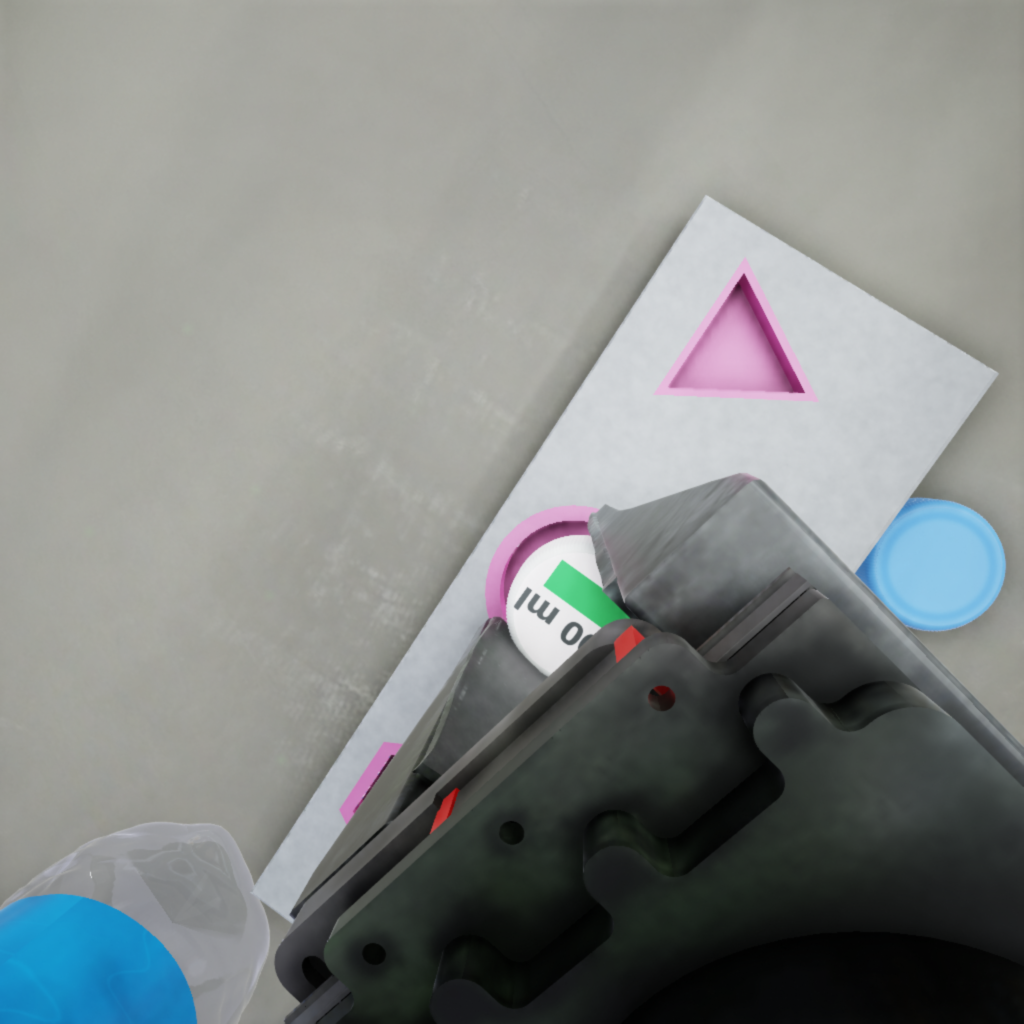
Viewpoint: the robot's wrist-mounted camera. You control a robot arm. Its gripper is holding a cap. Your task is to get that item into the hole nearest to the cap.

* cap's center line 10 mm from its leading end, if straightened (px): [579, 611]
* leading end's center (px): [580, 603]
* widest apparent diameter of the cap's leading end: 141 px
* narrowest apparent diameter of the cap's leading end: 135 px
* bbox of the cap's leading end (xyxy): [512, 534, 651, 671]
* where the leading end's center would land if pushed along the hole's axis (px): [581, 596]
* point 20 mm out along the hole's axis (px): [570, 609]
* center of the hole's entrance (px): [573, 594]
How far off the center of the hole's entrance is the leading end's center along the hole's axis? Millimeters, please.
Hard to tell when looking along the axis: probably 0 to 17 mm. A side view would help.
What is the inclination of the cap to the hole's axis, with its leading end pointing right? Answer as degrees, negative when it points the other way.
2
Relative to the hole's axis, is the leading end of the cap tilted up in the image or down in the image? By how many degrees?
3 degrees up
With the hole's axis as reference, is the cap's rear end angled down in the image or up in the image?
down
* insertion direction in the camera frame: [0.12, -0.04, 0.99]
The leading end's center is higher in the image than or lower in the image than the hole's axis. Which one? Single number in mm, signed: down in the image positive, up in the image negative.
0
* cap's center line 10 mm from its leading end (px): [578, 613]
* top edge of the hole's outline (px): [573, 520]
